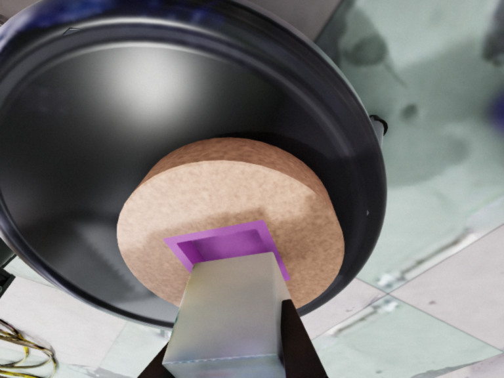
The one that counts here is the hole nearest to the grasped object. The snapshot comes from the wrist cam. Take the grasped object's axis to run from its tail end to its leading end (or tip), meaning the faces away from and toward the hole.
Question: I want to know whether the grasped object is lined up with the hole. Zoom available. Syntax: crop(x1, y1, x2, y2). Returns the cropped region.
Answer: crop(100, 118, 360, 378)
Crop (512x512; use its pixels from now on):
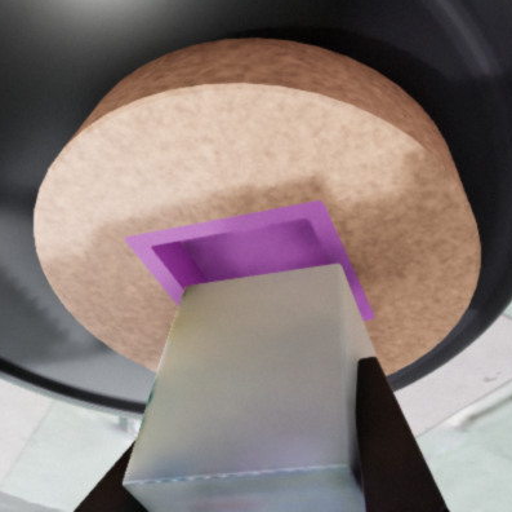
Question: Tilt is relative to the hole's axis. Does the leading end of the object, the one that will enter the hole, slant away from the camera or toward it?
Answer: away
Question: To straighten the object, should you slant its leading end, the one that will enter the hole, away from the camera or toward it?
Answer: toward
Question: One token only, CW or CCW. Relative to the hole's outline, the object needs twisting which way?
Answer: CCW
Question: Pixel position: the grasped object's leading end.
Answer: x=283, y=320
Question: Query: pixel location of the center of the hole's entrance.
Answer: x=255, y=280
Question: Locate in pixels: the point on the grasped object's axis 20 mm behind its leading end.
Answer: x=276, y=399
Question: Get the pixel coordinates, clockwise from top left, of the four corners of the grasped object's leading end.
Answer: x=185, y=285, x=343, y=255, x=375, y=353, x=235, y=374
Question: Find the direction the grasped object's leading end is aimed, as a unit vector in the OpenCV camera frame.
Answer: [0.05, -0.50, 0.87]
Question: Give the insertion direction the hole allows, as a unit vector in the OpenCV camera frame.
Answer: [0.04, -0.55, 0.83]
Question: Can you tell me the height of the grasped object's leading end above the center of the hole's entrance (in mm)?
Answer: 11.6
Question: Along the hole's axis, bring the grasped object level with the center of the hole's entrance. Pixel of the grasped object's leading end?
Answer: x=287, y=282
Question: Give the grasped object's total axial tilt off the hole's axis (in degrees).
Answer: 4
